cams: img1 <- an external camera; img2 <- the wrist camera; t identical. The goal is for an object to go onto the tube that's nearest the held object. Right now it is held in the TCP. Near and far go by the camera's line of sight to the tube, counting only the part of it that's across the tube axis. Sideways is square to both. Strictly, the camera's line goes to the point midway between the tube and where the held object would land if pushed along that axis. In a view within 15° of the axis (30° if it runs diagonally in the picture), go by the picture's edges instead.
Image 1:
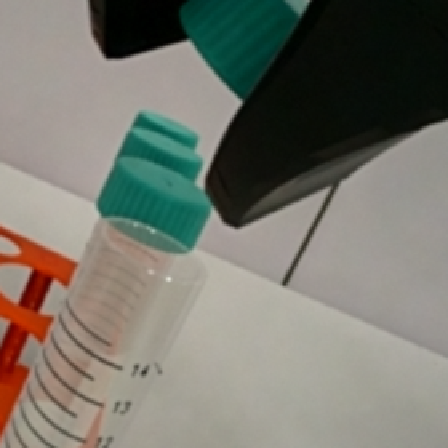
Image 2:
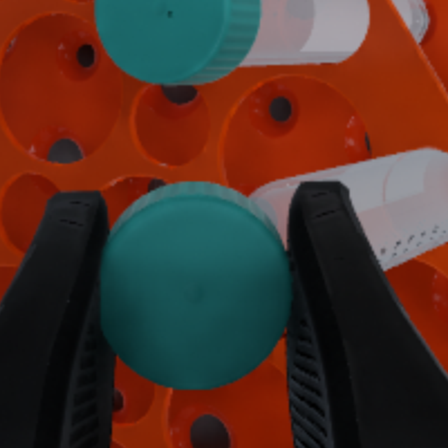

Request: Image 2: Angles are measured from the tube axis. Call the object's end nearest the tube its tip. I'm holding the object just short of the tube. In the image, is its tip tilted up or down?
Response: Up
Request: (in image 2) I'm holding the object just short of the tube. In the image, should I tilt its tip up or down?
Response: Down
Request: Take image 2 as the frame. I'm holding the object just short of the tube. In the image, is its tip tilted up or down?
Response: Up
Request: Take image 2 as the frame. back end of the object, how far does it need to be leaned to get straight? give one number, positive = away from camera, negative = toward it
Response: +25.2°
